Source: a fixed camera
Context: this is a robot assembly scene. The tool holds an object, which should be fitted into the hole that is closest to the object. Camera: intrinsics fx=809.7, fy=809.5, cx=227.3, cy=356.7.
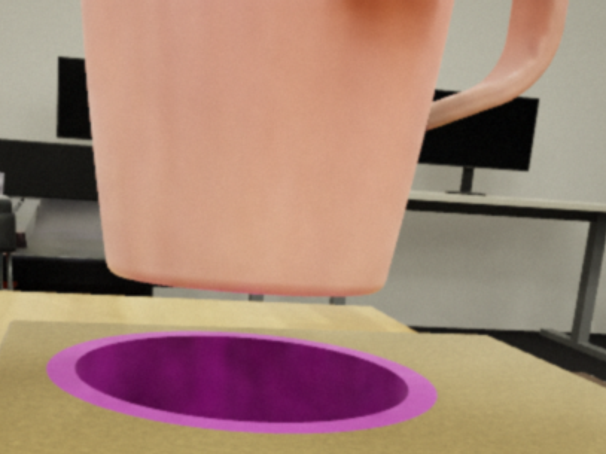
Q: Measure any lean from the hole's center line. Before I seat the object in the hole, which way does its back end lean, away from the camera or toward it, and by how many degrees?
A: Away from the camera, by 3.3 degrees.
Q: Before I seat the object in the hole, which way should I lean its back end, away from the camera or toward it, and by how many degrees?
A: Toward the camera, by 3.3 degrees.
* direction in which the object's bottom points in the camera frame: [-0.07, 0.98, 0.17]
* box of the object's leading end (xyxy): [107, 268, 383, 298]
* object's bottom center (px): (244, 281)
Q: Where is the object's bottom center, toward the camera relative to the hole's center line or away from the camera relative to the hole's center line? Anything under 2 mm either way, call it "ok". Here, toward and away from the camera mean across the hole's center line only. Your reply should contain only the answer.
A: ok
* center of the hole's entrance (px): (241, 371)
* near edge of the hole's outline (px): (238, 421)
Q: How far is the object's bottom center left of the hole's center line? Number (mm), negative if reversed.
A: 0.6
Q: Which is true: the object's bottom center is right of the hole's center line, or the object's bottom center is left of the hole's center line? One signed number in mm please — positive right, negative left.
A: -0.6
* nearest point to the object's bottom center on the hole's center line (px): (248, 282)
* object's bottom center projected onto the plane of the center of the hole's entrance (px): (238, 370)
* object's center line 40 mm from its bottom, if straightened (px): (262, 35)
